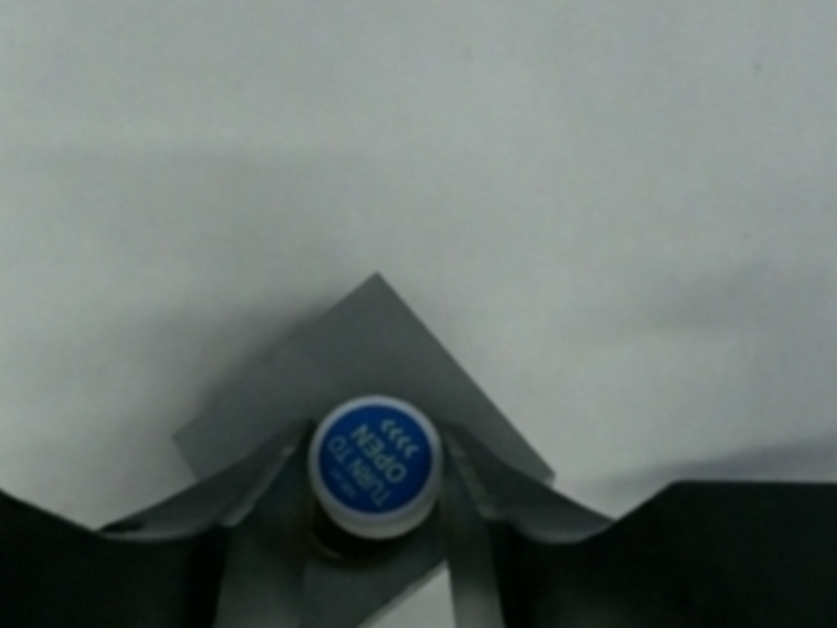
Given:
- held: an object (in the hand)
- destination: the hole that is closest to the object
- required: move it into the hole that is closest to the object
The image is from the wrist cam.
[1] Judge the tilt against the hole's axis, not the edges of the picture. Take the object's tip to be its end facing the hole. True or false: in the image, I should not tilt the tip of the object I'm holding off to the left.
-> True

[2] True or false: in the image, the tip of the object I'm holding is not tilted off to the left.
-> False

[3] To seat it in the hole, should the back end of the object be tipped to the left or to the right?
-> left

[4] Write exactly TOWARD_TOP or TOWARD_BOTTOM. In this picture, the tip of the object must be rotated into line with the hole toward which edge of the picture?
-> TOWARD_TOP

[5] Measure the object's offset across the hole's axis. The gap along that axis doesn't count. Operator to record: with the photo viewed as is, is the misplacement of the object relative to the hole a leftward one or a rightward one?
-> Rightward

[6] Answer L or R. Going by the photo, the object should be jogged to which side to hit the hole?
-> L

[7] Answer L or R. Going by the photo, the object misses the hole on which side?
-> R

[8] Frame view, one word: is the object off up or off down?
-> up

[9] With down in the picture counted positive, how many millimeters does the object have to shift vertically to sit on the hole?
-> 2 mm

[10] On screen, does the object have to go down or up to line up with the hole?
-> Down
